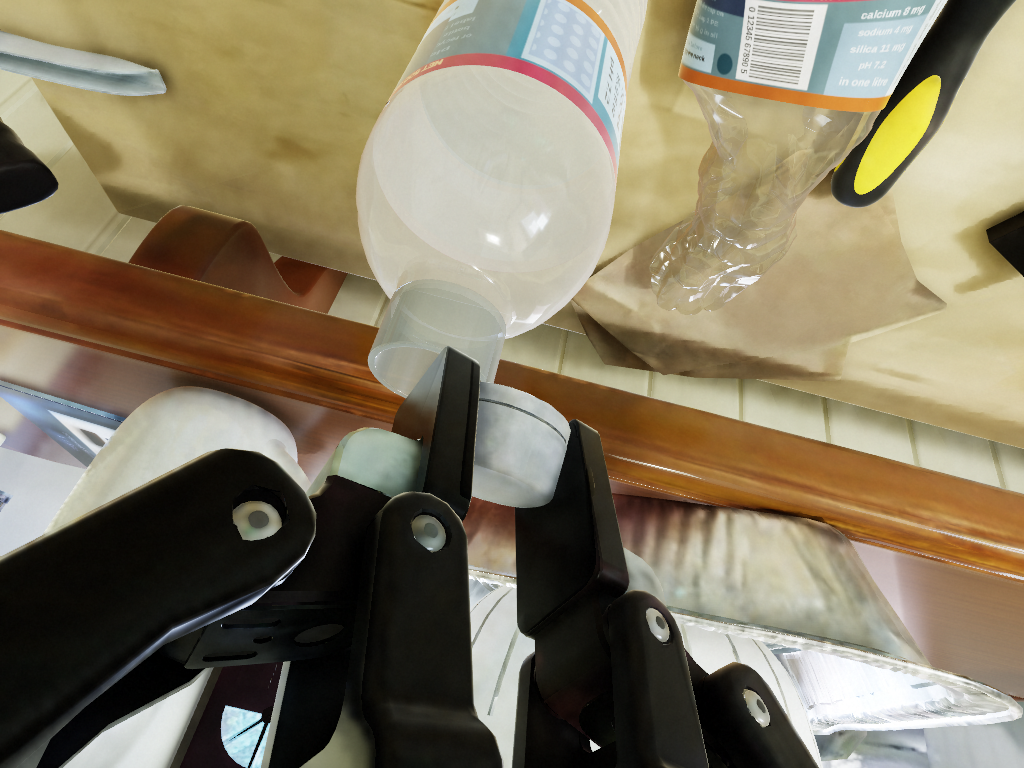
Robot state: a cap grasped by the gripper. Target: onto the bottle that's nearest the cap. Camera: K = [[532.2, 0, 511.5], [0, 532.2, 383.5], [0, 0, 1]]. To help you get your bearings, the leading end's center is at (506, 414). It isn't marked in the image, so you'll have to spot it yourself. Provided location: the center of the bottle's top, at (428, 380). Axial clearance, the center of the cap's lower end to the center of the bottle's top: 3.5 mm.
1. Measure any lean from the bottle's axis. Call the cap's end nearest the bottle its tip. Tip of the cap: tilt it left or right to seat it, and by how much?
Left by 4°
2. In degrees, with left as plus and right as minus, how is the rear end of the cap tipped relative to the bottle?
+4°
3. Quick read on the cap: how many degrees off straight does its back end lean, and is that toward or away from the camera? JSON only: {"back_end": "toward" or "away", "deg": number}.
{"back_end": "away", "deg": 4}
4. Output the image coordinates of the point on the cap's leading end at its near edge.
(519, 388)
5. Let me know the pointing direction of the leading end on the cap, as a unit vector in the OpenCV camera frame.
[0.27, -0.86, 0.44]
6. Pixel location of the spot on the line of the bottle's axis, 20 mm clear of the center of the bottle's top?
(399, 469)
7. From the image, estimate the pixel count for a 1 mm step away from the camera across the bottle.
2.3
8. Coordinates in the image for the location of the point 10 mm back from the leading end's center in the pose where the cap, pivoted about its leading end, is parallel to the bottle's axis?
(496, 459)
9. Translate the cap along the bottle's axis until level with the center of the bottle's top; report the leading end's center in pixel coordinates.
(510, 399)
